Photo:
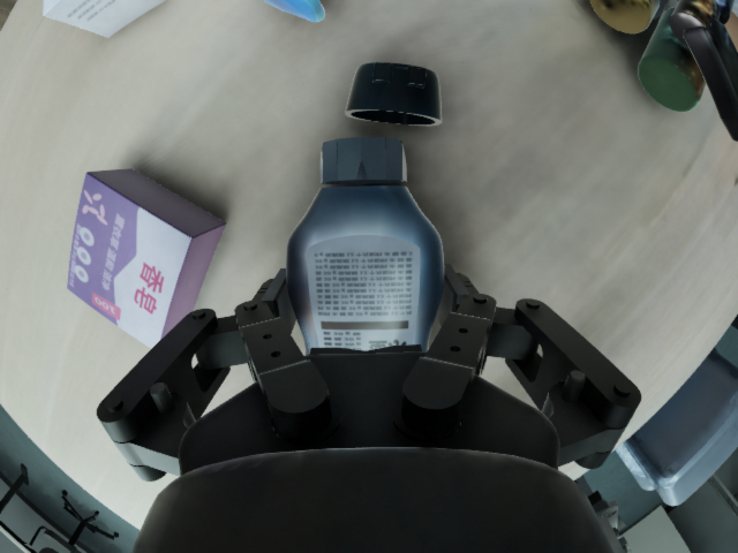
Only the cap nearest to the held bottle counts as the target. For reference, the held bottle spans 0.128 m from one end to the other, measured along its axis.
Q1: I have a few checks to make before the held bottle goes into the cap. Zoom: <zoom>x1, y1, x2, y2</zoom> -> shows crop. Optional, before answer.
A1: <zoom>160, 50, 550, 440</zoom>
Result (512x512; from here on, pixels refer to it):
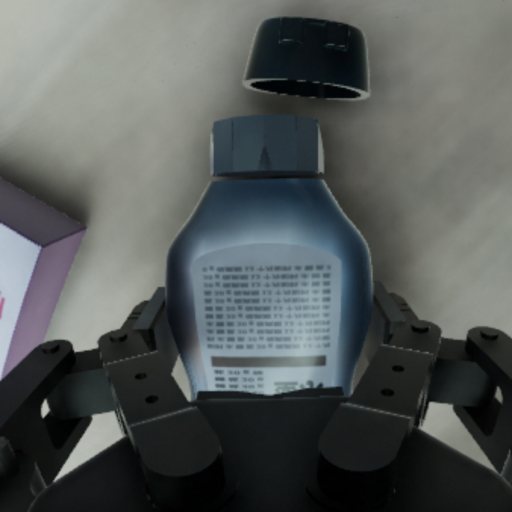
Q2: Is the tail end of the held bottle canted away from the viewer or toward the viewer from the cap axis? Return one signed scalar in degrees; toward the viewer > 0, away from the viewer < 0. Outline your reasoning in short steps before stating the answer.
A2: If it were straight, the held bottle would be seen about 87° from end-on
It's seen about 80° from end-on
Its tail end leans 87 - 80 = 7° toward the viewer, so its leading end points away from the viewer
=> 7
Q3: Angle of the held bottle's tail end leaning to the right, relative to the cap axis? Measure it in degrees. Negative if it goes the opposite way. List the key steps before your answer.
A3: Leading end at [265, 123]
50 mm back along its center line: [268, 280]
If it were straight, that would be at [253, 275]
The difference has a component of 16.2 px to the right
At about 3.06 px/mm, that's 16.2 / 3.06 = 5.3 mm
Its tail end leans asin(5.3 / 50) = 6° that way, so its leading end points to the left
=> 6
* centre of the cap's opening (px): [305, 89]
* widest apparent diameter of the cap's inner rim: 111 px
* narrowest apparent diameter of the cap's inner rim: 15 px
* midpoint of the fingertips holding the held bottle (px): [269, 309]
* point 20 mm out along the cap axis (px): [299, 151]
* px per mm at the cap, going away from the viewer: 0.5
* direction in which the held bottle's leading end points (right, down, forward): [-0.02, -0.97, -0.23]
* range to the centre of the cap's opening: 14.0 cm
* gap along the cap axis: 12.2 mm
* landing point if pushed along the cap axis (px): [269, 86]
